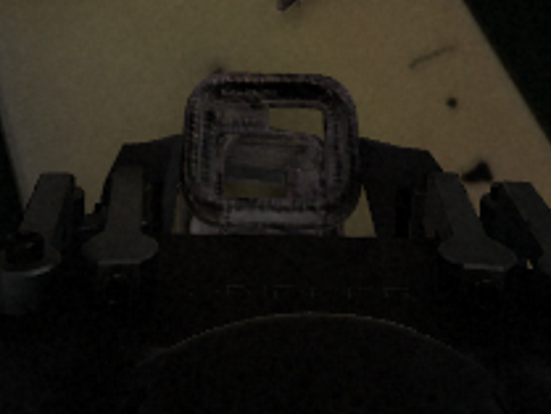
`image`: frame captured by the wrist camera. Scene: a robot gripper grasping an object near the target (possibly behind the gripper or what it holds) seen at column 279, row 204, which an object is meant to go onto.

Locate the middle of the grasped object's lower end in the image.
(270, 155)
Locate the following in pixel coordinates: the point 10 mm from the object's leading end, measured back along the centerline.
(271, 140)
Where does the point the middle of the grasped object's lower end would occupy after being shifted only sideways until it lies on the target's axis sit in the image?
(291, 191)
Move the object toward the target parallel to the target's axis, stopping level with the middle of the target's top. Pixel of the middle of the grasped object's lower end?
(258, 169)
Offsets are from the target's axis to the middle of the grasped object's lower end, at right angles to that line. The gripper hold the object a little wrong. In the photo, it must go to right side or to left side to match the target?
Right side
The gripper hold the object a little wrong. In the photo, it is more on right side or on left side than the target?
Left side
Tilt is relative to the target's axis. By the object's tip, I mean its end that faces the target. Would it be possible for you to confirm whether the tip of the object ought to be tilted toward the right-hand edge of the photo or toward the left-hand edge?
It ought to be tilted toward the left-hand edge.
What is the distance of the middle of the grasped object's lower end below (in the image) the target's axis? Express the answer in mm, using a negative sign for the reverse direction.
-9.8
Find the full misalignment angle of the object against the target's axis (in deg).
16
